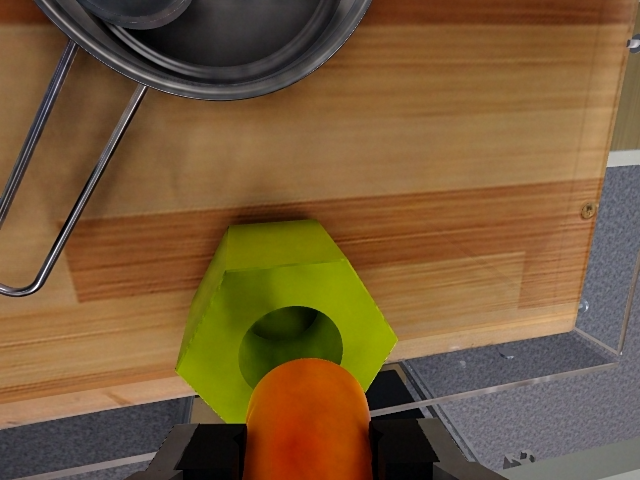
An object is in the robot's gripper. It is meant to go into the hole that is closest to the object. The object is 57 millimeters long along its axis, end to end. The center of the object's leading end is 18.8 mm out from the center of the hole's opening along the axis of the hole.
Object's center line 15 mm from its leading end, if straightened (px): [321, 463]
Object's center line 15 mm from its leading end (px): [310, 458]
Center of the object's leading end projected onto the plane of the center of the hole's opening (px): [298, 368]
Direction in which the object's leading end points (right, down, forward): [-0.04, -0.20, 0.98]
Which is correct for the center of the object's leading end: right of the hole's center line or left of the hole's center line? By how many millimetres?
Right, 0.7 mm
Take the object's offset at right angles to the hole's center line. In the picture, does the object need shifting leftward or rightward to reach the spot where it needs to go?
It needs shifting leftward.
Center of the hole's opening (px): [292, 355]
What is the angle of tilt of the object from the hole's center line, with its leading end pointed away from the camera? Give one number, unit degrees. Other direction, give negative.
8
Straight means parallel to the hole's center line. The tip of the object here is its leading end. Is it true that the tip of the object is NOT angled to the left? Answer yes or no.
yes
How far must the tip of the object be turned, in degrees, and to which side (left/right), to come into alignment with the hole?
8 degrees, left
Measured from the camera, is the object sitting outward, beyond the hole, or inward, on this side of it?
Outward
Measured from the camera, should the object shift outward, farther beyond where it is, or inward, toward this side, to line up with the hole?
Inward
